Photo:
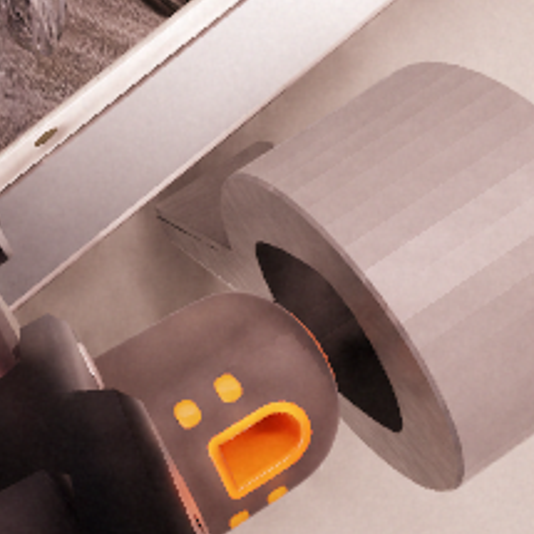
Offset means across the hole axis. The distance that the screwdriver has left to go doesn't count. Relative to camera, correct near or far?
Far

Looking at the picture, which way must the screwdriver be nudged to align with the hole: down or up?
Up

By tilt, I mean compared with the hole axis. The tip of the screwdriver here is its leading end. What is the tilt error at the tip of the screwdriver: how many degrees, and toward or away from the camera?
7° away from the camera

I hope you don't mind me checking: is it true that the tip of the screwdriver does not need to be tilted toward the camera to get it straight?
No

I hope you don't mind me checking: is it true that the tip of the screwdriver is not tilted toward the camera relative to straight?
Yes
